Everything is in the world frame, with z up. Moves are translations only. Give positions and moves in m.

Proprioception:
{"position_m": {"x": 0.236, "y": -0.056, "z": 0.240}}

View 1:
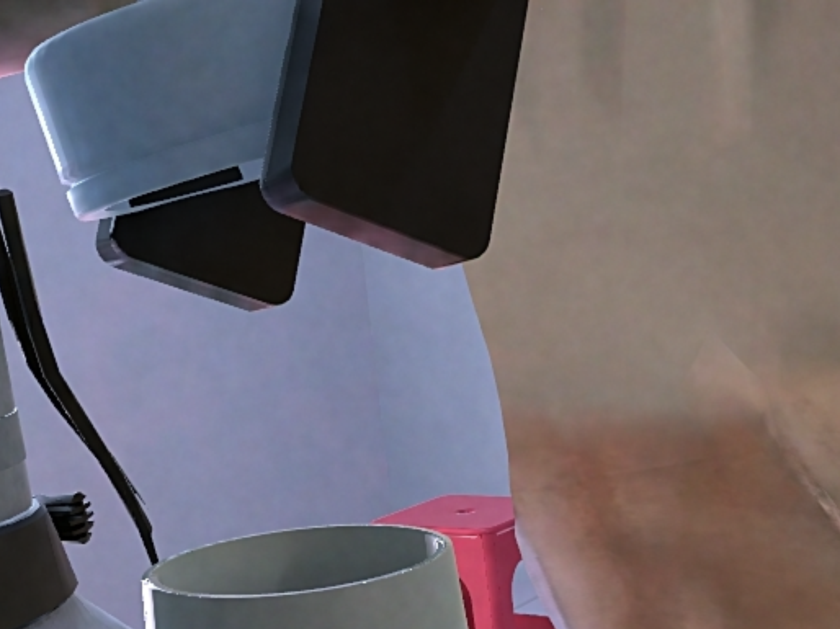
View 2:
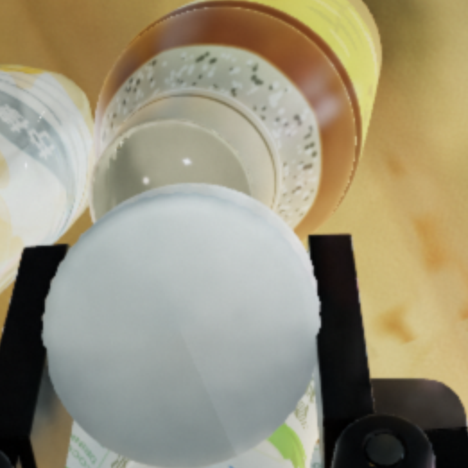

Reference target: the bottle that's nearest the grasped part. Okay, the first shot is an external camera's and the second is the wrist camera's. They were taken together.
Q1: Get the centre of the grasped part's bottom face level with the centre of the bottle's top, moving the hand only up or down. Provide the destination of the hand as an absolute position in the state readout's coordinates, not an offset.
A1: {"x": 0.236, "y": -0.056, "z": 0.201}
